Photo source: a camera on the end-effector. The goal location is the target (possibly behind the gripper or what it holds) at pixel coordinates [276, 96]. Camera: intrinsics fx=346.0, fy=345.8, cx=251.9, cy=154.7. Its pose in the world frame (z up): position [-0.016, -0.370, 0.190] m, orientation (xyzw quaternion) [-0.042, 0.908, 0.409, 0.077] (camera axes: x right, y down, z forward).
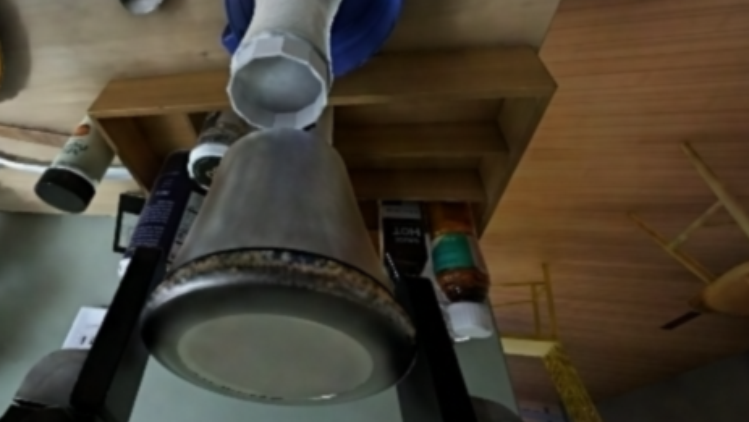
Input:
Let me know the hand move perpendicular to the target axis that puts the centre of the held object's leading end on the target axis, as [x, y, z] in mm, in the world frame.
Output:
[7.7, -7.3, 0.0]
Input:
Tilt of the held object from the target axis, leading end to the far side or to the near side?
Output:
far side
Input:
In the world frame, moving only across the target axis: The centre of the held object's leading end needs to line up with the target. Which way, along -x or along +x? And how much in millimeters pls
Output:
+x, 7.7 mm
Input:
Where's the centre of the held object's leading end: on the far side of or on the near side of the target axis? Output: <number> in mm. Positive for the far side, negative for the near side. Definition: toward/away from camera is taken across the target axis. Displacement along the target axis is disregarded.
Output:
6.9
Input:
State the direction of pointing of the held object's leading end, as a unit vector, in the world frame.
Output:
[0.07, 0.19, -0.98]
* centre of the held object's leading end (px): (281, 180)
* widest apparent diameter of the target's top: 100 px
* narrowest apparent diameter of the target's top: 79 px
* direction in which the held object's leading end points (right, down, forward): [0.10, -0.61, 0.79]
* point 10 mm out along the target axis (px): (273, 111)
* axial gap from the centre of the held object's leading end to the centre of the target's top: 39.7 mm
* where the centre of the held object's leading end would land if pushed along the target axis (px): (292, 111)
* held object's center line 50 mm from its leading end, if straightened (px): (260, 320)
